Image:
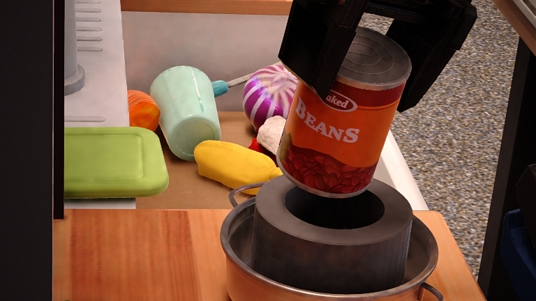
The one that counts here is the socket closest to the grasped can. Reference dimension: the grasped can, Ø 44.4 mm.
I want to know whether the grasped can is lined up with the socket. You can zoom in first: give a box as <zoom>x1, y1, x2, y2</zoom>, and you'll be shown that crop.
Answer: <zoom>170, 0, 470, 300</zoom>
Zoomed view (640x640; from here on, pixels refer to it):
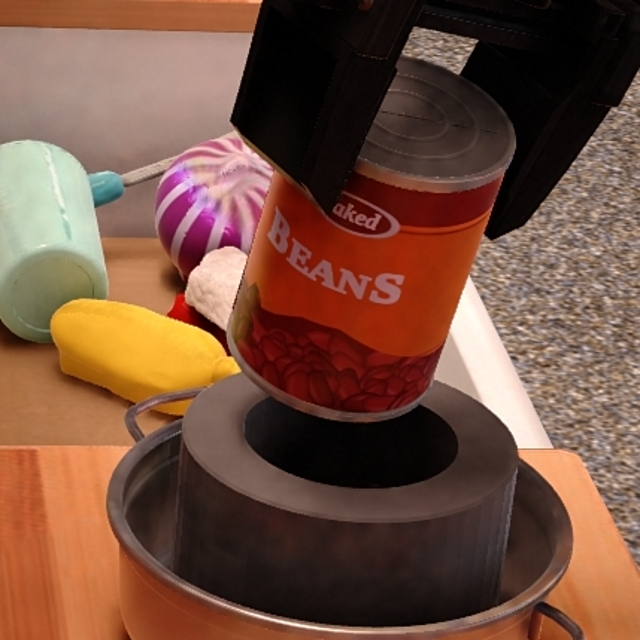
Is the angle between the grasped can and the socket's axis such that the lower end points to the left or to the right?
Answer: left
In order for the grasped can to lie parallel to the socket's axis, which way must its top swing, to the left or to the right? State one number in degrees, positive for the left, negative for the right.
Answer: +10
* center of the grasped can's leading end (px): (329, 353)
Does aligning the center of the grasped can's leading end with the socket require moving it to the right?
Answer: yes
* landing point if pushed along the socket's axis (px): (321, 425)
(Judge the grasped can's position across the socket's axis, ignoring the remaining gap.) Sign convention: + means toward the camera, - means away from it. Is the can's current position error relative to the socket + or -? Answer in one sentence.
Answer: The error is -.
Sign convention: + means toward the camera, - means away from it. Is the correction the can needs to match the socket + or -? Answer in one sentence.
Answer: The correction is +.
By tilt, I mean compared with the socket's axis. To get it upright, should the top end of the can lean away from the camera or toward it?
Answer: away
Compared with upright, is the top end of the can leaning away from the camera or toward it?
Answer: toward
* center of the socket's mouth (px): (350, 435)
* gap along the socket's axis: 17 mm
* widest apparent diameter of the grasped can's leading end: 214 px
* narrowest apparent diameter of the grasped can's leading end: 126 px
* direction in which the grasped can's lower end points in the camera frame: [-0.22, 0.77, 0.59]
